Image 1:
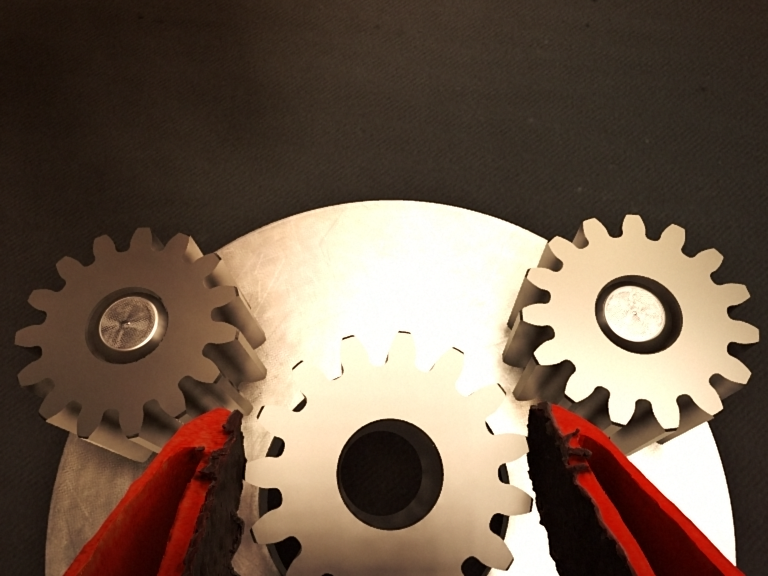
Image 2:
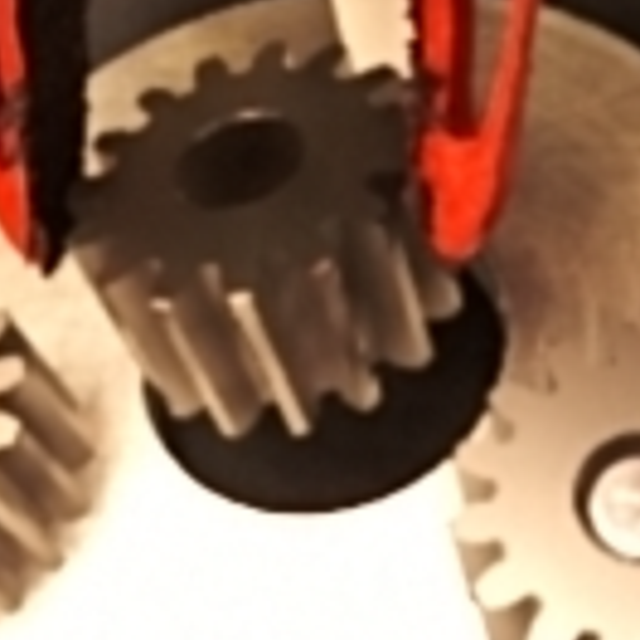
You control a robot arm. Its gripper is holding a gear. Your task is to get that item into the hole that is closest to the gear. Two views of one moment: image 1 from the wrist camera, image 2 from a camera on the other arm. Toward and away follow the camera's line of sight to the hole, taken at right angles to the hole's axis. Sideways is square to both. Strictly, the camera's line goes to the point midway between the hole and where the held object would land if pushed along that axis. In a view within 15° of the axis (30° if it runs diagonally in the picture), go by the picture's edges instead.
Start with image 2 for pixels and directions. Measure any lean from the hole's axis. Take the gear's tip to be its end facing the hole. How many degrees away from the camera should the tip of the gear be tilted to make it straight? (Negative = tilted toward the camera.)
9.9°
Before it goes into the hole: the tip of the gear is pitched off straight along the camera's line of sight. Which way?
Toward the lens
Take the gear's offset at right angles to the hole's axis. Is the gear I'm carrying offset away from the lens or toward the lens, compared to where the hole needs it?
It's offset toward the lens.
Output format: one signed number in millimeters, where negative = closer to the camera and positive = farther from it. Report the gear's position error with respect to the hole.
-0.9
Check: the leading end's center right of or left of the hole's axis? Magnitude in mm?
Left, 0.7 mm
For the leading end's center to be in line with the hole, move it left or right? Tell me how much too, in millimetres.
Right, 0.7 mm
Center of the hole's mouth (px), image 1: (383, 488)
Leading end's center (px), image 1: (381, 472)
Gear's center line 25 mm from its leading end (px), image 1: (390, 473)
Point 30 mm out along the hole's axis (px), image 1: (375, 465)
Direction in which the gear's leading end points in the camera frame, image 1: [-0.05, 0.28, 0.96]
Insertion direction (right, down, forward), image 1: [0.04, 0.41, 0.91]
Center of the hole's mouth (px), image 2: (319, 345)
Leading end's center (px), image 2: (295, 300)
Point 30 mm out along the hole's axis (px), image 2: (272, 224)
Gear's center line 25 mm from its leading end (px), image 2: (240, 162)
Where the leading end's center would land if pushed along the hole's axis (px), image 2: (316, 352)
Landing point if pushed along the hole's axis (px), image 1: (384, 482)
